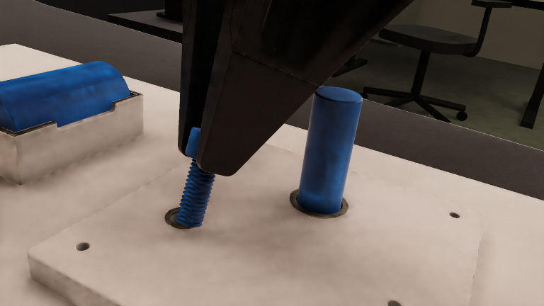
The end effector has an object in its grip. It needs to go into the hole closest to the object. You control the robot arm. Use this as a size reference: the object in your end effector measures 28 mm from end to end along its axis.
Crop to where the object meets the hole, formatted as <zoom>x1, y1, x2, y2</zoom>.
<zoom>120, 150, 250, 280</zoom>
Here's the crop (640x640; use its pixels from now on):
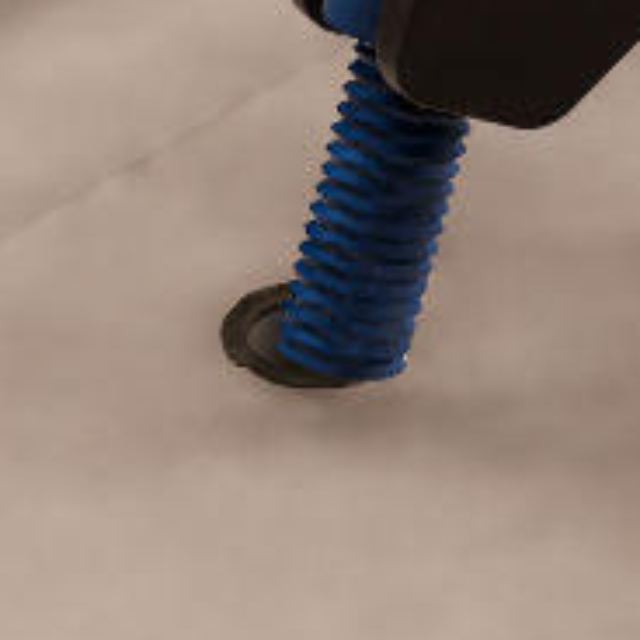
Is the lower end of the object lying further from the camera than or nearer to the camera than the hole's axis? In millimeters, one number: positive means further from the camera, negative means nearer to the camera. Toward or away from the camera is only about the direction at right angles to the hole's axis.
-8.5
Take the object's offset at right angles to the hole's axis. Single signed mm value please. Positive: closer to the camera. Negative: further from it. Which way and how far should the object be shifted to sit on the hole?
-8.5
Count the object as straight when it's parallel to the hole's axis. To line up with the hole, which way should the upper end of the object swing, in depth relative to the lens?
Toward the lens
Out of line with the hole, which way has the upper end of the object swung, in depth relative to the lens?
Away from the lens
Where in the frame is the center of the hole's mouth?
[316, 332]
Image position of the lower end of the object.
[339, 354]
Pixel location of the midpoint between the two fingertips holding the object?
[431, 78]
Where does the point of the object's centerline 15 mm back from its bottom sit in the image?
[401, 123]
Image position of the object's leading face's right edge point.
[404, 369]
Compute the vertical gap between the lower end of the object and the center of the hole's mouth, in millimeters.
4.1 mm
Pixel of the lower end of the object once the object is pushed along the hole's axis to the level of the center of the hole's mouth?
[336, 409]
